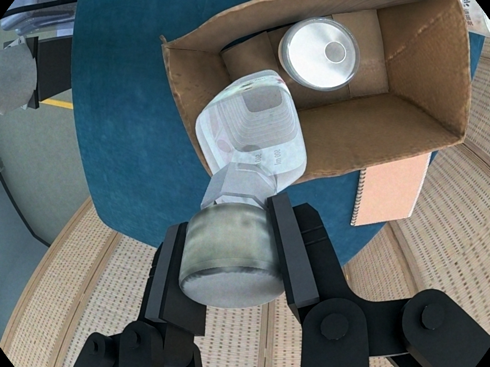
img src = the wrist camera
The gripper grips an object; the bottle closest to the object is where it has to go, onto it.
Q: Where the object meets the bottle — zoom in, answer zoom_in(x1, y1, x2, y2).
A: zoom_in(130, 140, 320, 330)
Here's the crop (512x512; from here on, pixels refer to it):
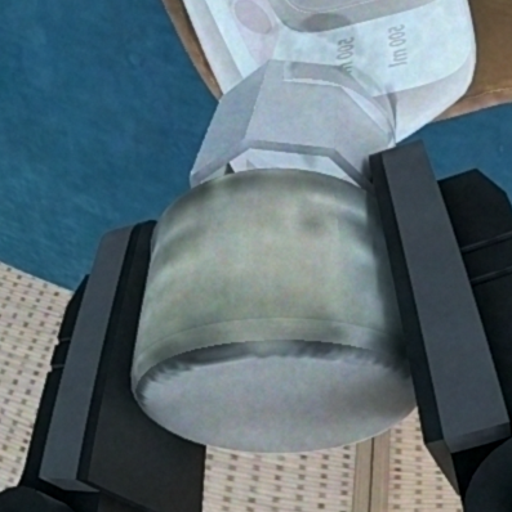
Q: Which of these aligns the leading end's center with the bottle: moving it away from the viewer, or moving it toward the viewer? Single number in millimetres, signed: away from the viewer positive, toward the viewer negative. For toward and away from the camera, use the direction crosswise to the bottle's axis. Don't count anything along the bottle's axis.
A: -4.4
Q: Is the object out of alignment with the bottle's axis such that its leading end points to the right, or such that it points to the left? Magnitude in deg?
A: 8° left
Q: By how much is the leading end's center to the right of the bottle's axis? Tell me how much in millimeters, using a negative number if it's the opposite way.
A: -0.1
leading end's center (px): [277, 260]
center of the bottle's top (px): [286, 216]
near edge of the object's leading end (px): [293, 166]
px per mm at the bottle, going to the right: 7.9
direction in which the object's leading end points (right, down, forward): [-0.05, -0.59, 0.80]
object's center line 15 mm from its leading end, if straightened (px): [259, 362]
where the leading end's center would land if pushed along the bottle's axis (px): [281, 238]
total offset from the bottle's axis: 4.4 mm
